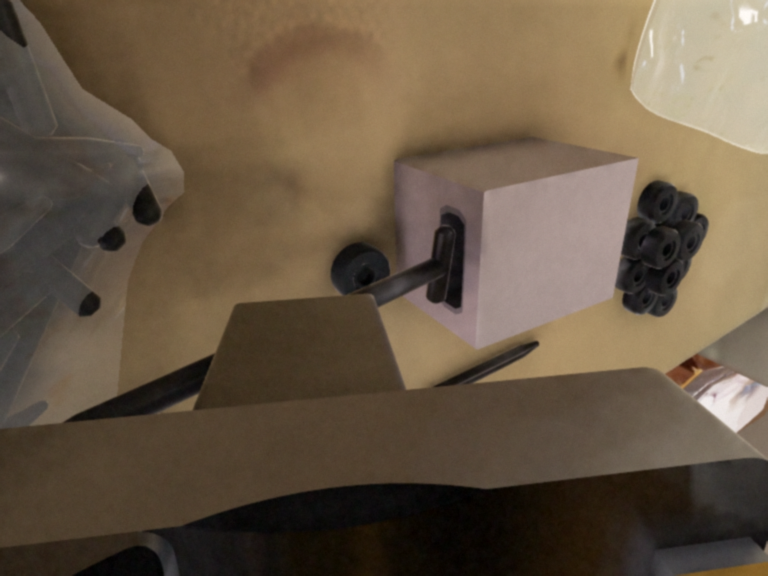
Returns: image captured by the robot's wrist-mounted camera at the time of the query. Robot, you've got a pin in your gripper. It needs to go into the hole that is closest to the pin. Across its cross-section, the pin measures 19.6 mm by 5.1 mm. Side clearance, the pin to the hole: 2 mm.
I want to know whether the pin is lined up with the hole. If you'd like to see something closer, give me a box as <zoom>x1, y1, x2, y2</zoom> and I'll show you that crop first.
<zoom>330, 180, 500, 350</zoom>
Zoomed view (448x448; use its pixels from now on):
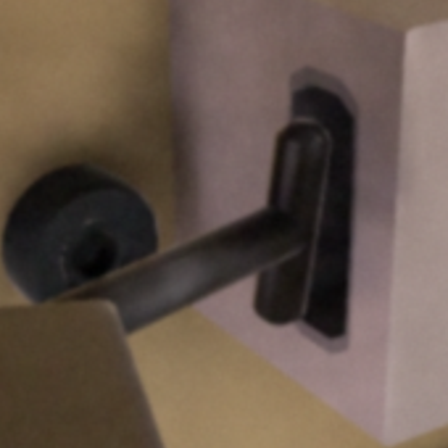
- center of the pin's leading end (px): [306, 218]
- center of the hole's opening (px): [319, 214]
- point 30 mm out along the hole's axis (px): [17, 299]
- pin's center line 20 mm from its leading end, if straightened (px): [112, 272]
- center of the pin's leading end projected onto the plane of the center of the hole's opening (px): [317, 215]

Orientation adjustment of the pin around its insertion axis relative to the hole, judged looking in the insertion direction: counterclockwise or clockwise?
counterclockwise

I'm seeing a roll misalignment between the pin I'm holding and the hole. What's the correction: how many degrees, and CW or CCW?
7° CCW

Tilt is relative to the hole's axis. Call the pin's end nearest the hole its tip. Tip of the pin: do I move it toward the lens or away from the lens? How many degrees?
Toward the lens, 14°

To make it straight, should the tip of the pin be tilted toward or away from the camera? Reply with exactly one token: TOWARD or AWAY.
TOWARD

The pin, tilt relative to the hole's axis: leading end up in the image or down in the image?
up

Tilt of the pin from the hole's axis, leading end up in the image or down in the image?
up

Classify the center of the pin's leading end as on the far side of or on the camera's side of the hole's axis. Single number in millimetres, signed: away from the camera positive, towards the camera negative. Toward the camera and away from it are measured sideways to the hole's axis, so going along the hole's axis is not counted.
0.4
